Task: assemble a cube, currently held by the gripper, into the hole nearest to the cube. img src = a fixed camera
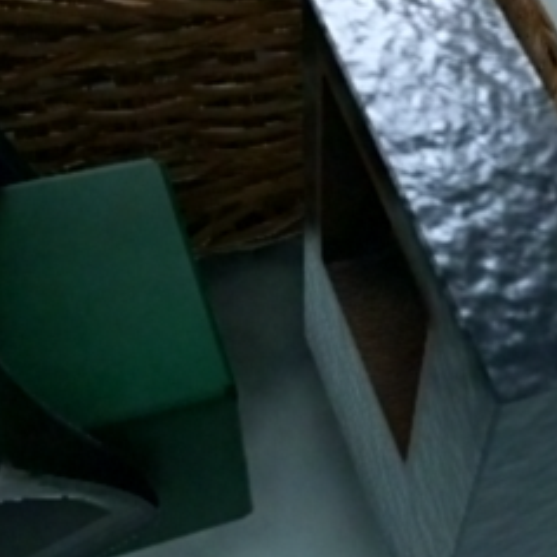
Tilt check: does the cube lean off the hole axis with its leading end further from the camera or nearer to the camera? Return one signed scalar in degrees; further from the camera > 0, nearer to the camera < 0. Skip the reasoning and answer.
-1
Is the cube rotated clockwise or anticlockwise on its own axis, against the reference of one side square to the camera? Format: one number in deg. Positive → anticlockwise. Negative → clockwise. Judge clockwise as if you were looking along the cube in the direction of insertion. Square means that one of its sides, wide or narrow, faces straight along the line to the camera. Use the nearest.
31
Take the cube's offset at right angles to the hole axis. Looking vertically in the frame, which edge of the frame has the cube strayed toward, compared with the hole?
The bottom edge
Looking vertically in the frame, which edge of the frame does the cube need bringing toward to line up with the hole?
The top edge
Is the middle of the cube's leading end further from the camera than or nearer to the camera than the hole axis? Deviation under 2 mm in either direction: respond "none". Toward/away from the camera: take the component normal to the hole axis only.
Further
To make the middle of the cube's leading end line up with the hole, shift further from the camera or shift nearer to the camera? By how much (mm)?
Nearer, 11.4 mm
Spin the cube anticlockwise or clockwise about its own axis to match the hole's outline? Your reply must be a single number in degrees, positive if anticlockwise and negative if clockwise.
2
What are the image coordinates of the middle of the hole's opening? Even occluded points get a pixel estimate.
(366, 280)
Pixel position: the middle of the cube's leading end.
(212, 344)
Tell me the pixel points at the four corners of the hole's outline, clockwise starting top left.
(322, 70), (430, 311), (405, 469), (320, 259)
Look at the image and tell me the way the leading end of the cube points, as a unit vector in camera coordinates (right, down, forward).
[0.92, -0.26, 0.31]
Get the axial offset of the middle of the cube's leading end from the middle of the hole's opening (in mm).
28.0 mm
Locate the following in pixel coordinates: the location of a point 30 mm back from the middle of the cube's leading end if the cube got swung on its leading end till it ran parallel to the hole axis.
(37, 388)
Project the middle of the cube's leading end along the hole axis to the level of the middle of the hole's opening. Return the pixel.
(359, 308)
